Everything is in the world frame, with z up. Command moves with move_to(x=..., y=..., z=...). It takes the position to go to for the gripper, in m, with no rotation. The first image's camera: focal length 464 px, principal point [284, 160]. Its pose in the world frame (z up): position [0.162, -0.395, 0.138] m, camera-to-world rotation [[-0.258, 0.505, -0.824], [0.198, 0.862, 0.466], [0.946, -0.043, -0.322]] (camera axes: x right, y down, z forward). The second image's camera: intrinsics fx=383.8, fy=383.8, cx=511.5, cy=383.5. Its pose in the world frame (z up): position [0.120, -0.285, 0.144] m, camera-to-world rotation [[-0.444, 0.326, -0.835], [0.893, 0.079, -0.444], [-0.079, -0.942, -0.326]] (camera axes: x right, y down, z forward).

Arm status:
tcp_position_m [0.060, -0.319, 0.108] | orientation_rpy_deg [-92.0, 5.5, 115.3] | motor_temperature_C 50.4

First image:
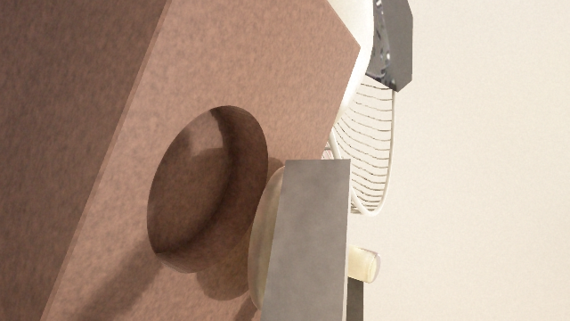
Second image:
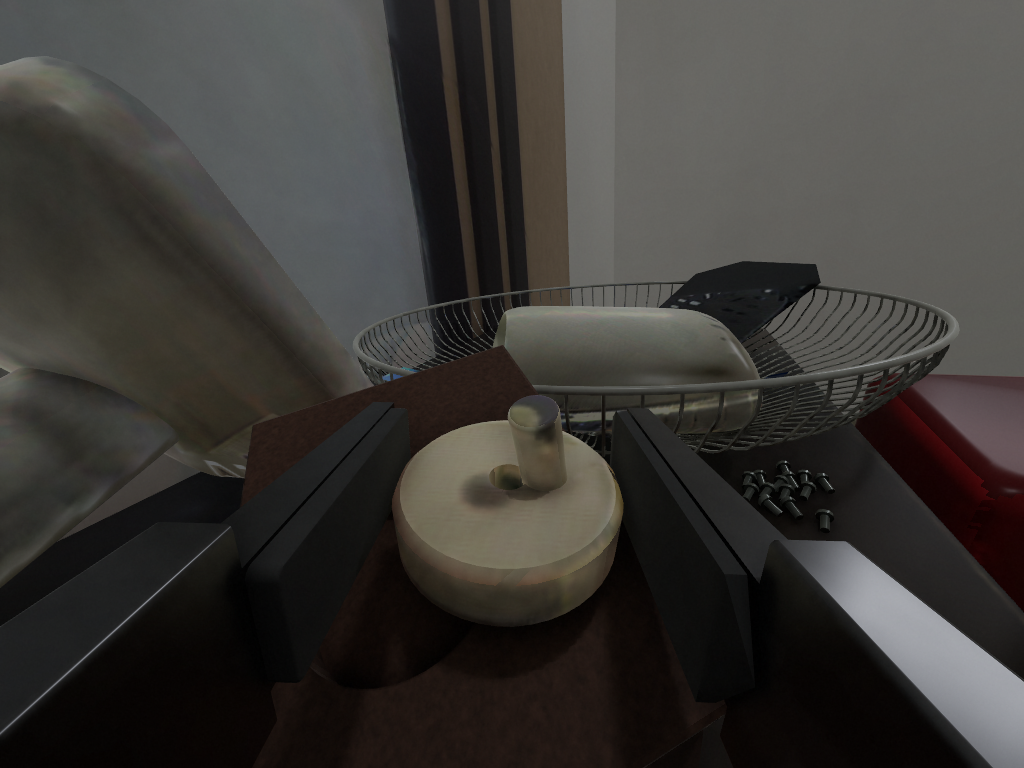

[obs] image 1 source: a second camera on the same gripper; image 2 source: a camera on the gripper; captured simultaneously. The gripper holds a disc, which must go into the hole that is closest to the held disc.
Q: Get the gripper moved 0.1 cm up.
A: move_to(x=0.060, y=-0.319, z=0.109)
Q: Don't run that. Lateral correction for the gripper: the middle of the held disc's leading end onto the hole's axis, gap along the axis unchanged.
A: move_to(x=0.072, y=-0.340, z=0.107)
